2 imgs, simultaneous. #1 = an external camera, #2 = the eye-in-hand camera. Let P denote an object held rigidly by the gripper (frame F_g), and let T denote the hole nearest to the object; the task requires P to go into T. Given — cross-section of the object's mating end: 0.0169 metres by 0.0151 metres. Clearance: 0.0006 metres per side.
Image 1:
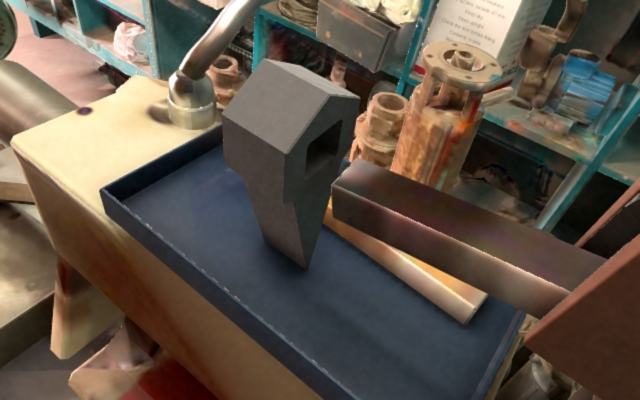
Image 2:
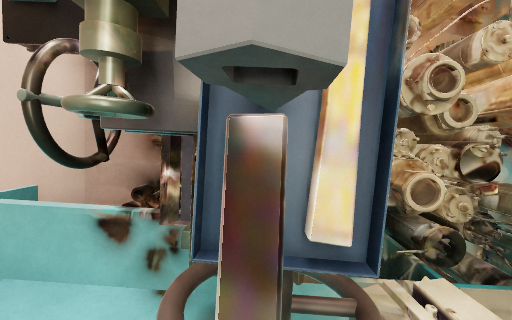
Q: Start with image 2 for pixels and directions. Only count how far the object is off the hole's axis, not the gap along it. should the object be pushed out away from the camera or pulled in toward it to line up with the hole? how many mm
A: pulled in toward the camera, 9 mm

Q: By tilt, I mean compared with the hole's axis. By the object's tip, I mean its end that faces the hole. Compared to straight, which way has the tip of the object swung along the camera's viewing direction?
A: Away from the camera
